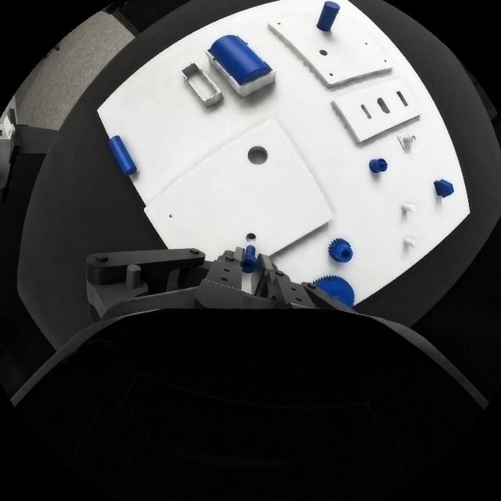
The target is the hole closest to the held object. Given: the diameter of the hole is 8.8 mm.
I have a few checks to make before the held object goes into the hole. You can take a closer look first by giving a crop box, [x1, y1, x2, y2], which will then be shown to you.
[210, 190, 310, 290]
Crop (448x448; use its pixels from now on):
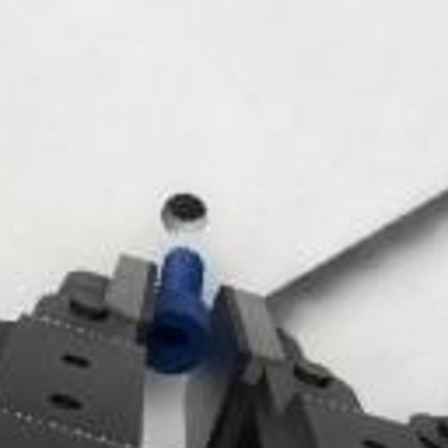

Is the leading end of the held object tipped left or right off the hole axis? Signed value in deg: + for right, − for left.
1

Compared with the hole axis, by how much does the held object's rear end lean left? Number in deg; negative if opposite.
1

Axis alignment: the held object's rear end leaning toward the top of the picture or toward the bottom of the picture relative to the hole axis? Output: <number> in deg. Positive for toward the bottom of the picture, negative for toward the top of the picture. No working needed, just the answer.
10

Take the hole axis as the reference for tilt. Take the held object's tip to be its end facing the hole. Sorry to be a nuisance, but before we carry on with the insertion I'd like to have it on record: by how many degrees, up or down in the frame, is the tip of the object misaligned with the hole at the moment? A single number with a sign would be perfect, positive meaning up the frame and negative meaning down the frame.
+10°

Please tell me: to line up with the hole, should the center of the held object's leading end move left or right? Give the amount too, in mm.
0.4 mm left

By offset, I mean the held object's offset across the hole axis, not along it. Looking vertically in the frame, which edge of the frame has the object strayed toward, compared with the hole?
The bottom edge

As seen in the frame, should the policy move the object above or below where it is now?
Above

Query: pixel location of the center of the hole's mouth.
[184, 216]

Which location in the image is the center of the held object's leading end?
[183, 266]

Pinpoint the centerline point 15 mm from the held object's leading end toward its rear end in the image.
[177, 304]

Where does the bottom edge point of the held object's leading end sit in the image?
[184, 285]

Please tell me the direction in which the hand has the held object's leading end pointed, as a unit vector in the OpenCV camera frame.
[0.08, -0.46, 0.89]

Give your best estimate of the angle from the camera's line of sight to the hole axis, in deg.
14

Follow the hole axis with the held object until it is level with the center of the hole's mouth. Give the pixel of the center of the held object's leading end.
[186, 253]

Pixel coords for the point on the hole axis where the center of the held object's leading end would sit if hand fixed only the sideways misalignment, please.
[181, 226]
